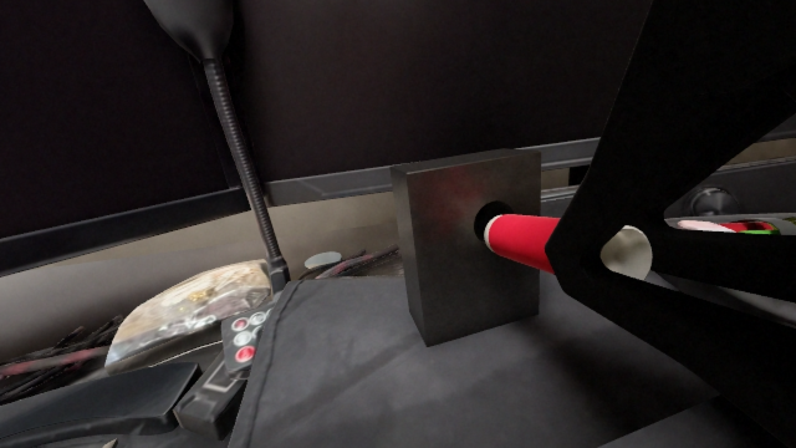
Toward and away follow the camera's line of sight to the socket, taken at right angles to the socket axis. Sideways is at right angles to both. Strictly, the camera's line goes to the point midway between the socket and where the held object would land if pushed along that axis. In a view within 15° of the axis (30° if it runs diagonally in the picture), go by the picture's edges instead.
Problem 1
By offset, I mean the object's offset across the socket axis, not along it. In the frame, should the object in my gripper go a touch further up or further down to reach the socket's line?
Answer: up
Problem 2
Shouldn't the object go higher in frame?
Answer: Yes
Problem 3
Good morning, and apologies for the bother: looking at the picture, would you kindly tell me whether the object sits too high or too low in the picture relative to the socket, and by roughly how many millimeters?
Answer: Too low, by 3.0 mm
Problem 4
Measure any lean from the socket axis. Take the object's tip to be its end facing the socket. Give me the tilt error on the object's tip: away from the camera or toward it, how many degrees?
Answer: Away from the camera, 7°
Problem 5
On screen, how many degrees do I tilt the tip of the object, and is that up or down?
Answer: 9°, up
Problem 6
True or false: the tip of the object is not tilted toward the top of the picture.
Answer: True
